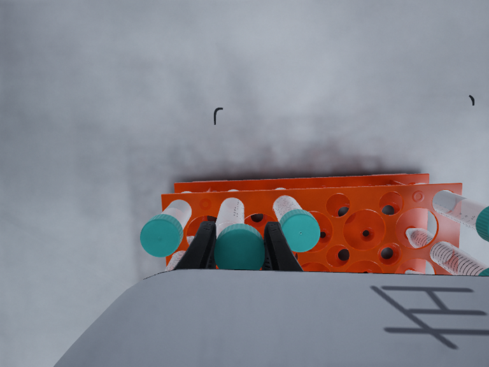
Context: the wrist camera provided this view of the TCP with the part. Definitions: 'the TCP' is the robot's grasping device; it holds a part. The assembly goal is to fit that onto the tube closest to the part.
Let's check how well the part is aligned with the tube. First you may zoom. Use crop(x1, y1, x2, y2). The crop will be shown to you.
crop(180, 180, 300, 300)
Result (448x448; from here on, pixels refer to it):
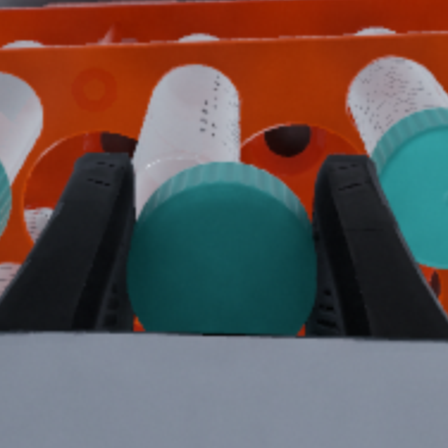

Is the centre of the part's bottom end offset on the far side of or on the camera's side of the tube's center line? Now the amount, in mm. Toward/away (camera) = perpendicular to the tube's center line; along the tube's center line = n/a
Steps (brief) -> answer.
Leading end at [223, 251], tube at [180, 208]
Gap along the axis ≈ 33.5 mm
Pushed straight on, it lands at [226, 173]
Its miss has a component of 39.3 px towards the camera
Scale that way ≈ 6.91 px/mm
Offset = 39.3 / 6.91 = 5.7 mm
Answer: Camera's side, 5.7 mm

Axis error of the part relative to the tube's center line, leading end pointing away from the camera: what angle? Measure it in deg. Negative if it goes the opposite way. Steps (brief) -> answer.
If it were straight, the part would be seen about 19° from end-on
It's seen about 15° from end-on
Its back end leans 19 - 15 = 4° towards the camera, so its leading end points away from the camera
Answer: 4

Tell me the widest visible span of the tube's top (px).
120 px

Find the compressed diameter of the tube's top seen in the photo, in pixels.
114 px

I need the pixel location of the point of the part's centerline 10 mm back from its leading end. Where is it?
[222, 276]

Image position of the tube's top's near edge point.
[185, 150]

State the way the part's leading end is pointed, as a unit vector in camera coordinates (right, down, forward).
[0.00, -0.10, 1.00]

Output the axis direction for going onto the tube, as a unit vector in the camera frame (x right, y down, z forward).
[0.00, -0.16, 0.99]
